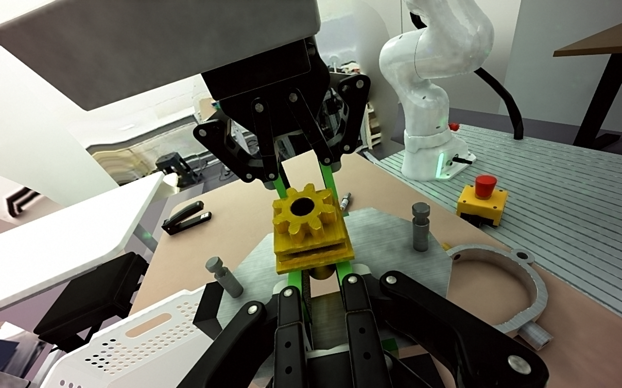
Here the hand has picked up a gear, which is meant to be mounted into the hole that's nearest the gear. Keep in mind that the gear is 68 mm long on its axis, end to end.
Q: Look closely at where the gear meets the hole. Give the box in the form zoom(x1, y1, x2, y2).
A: zoom(220, 160, 400, 340)
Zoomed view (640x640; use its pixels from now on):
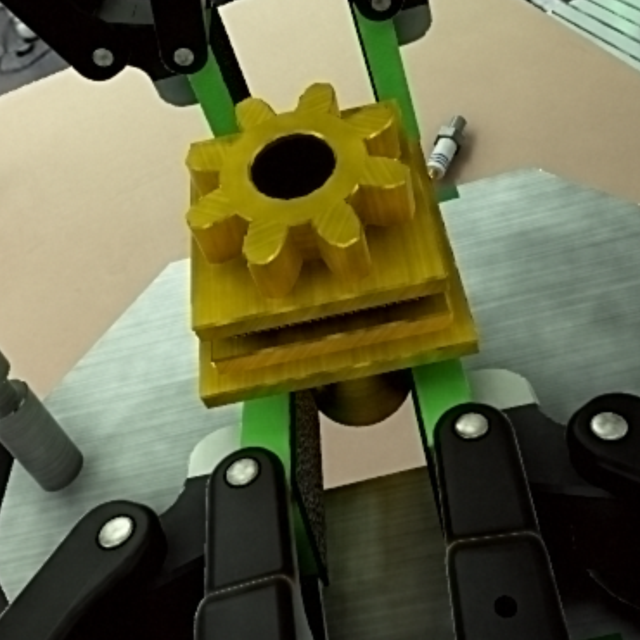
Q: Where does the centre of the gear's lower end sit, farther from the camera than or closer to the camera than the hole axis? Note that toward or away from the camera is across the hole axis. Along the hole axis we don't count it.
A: Farther
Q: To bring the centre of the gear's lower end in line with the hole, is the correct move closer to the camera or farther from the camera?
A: Closer
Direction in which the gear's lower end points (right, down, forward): [0.18, 0.68, 0.71]
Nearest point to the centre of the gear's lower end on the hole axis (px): [372, 382]
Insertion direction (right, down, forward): [0.27, 0.79, 0.55]
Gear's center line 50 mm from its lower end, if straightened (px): [288, 196]
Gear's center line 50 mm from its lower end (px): [315, 235]
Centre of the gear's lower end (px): [359, 374]
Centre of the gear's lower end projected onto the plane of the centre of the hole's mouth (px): [363, 383]
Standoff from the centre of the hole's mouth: 2.9 mm
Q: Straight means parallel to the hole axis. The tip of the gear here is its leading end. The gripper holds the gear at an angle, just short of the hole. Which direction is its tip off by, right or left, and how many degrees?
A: Left, 2 degrees
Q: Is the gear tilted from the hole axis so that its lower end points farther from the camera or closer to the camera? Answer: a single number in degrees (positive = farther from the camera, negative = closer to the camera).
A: 12
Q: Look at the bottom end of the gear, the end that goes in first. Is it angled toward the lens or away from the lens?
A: away
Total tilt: 12°
